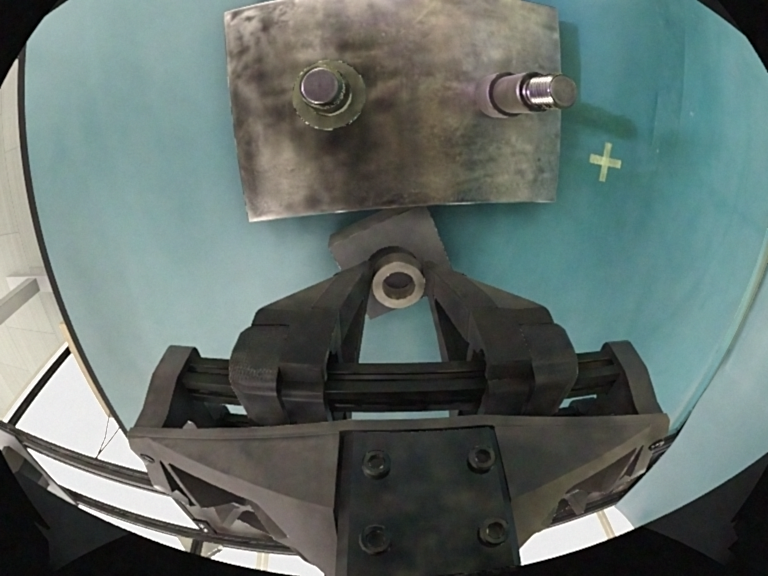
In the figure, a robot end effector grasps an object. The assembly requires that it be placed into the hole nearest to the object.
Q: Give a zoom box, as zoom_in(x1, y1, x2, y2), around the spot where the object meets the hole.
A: zoom_in(330, 190, 450, 310)
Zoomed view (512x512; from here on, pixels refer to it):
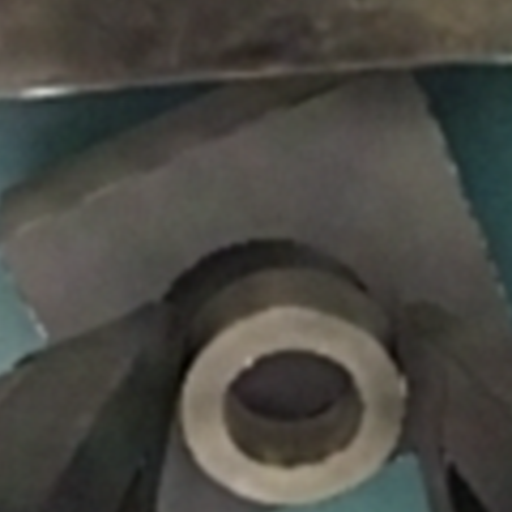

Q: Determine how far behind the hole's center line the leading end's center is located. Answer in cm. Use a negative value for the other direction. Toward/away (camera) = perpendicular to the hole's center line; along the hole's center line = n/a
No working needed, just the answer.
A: 0.00

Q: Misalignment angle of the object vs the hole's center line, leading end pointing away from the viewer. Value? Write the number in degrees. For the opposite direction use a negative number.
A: -2
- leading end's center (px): (289, 365)
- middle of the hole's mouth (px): (265, 348)
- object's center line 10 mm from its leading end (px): (292, 409)
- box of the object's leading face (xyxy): [181, 267, 396, 455]
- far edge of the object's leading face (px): (310, 454)
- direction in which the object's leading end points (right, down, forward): [-0.01, -0.51, 0.86]
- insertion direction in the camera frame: [-0.08, -0.47, 0.88]
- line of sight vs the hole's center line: 26°
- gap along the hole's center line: 0.56 cm
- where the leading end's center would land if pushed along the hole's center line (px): (283, 344)
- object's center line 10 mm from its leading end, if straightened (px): (299, 405)
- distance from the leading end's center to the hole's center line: 0.22 cm
